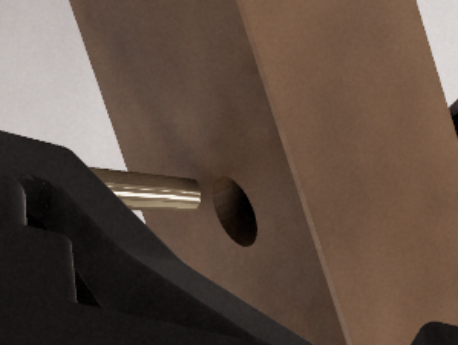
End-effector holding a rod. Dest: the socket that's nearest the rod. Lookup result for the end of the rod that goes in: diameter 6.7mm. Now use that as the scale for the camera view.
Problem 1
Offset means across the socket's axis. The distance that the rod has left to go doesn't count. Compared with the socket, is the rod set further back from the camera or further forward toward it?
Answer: Further back

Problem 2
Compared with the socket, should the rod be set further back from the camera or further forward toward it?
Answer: Further forward

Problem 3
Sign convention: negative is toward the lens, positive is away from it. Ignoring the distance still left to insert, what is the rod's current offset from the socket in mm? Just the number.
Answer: 6

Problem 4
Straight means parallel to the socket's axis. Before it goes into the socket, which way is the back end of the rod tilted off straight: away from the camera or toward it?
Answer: The back end is tilted 6° toward the camera.

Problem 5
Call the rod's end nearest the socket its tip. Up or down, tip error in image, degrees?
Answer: Down 24°

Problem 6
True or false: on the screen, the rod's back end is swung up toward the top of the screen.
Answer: True

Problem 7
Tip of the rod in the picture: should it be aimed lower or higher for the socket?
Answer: higher

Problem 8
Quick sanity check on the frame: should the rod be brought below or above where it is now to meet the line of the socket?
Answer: Below

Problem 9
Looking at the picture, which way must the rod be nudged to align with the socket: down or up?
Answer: Down

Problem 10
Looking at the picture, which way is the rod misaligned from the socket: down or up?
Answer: Up
